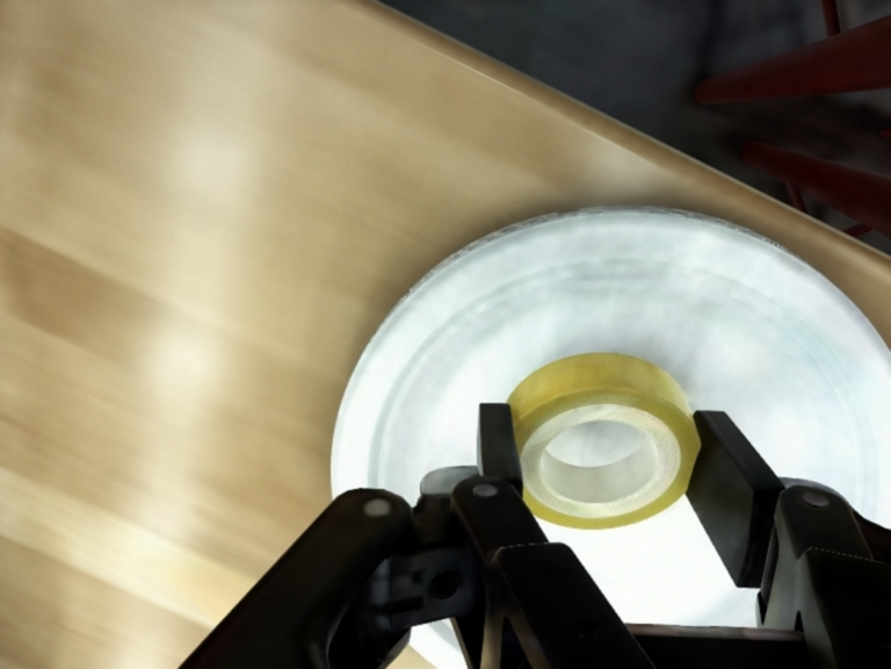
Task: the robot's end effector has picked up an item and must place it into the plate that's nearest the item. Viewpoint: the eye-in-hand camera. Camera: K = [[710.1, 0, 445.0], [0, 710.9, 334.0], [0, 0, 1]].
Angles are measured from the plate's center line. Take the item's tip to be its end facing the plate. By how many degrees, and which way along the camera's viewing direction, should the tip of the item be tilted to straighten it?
17° away from the camera
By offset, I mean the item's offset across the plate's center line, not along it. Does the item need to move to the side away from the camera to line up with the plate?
Yes
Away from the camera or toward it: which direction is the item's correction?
Away from the camera.
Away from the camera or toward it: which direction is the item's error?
Toward the camera.
